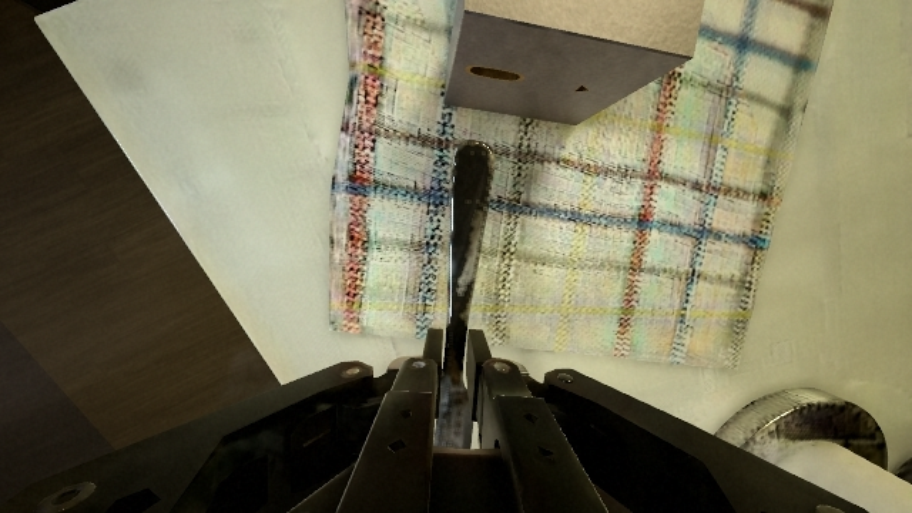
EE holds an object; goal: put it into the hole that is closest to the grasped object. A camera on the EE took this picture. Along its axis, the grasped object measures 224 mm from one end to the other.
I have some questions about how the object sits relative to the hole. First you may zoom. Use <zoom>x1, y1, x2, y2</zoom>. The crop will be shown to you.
<zoom>400, 20, 700, 320</zoom>
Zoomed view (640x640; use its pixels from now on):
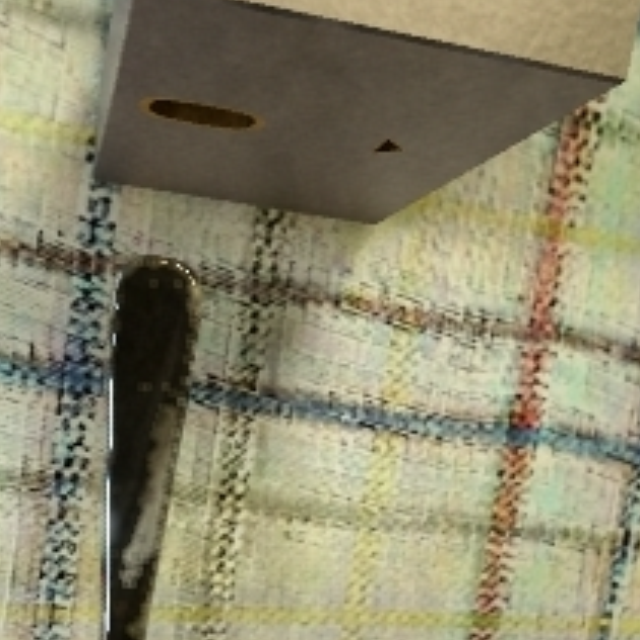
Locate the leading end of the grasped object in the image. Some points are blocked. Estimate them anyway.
[161, 256]
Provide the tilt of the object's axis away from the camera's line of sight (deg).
73
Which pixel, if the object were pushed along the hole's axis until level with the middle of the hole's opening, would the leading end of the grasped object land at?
[174, 124]
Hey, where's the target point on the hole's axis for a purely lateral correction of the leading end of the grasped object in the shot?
[187, 252]
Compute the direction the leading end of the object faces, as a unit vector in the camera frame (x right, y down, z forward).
[0.10, -0.99, -0.12]
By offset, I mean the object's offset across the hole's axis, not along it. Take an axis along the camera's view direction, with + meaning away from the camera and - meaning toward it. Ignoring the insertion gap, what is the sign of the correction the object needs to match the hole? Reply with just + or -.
-
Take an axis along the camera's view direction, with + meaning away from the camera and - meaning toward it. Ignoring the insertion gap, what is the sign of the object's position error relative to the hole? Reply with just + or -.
+
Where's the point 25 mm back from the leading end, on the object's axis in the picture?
[148, 380]
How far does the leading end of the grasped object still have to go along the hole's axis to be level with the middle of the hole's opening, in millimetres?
25.1 mm
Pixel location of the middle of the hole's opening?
[202, 115]
